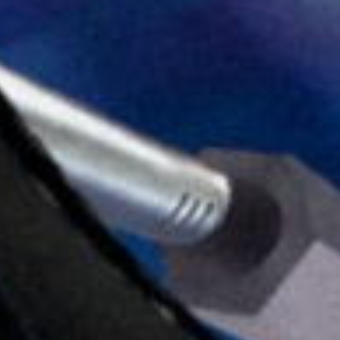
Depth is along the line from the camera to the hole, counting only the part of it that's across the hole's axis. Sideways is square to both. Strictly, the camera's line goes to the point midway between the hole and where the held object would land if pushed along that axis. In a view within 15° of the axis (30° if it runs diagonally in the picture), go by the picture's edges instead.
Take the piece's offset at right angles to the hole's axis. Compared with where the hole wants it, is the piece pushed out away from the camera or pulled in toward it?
Pushed out
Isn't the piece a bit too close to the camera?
No
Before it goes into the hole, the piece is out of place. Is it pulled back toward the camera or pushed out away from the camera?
Pushed out
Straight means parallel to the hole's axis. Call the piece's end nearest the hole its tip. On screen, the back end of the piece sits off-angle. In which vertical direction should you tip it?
Up
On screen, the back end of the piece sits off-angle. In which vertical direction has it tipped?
Down
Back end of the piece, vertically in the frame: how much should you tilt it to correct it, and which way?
4°, up
